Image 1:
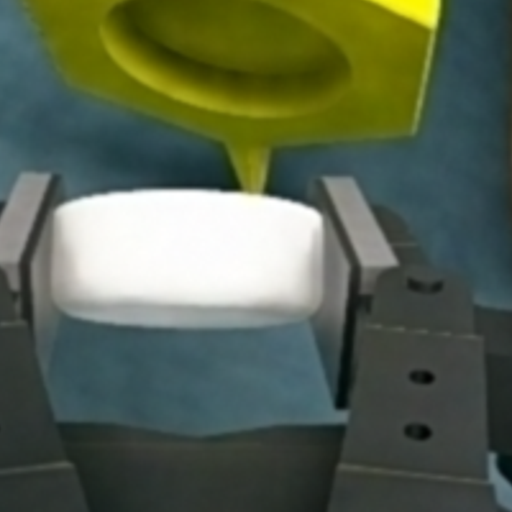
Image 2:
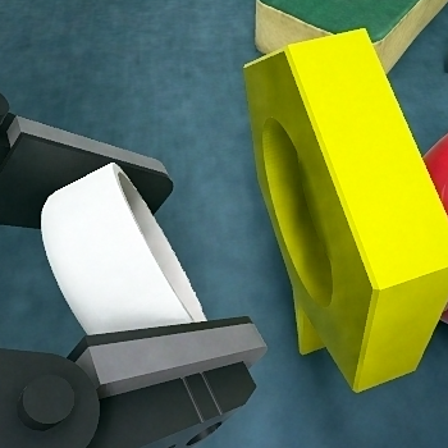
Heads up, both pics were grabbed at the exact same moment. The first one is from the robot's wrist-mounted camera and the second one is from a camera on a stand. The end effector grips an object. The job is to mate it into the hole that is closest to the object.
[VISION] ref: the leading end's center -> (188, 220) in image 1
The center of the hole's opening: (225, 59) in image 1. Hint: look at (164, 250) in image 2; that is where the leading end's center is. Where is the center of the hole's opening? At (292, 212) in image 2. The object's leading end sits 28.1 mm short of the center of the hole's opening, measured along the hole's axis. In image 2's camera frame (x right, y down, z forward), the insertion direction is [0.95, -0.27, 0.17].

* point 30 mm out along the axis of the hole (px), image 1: (184, 231)
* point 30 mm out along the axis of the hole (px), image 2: (155, 253)
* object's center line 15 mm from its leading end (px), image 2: (96, 288)
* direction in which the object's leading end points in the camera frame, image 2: [0.86, -0.47, 0.19]
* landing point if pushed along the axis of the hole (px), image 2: (292, 213)
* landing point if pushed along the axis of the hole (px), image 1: (225, 60)

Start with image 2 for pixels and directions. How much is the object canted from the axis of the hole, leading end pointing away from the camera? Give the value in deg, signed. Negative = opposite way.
+1

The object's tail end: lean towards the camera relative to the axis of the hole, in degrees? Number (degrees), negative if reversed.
+1

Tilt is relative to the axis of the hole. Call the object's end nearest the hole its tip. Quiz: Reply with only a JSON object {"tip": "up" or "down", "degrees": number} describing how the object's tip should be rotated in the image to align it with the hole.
{"tip": "down", "degrees": 13}

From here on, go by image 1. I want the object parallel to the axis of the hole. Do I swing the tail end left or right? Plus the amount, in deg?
left, 12°

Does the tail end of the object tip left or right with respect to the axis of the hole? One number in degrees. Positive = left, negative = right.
-12
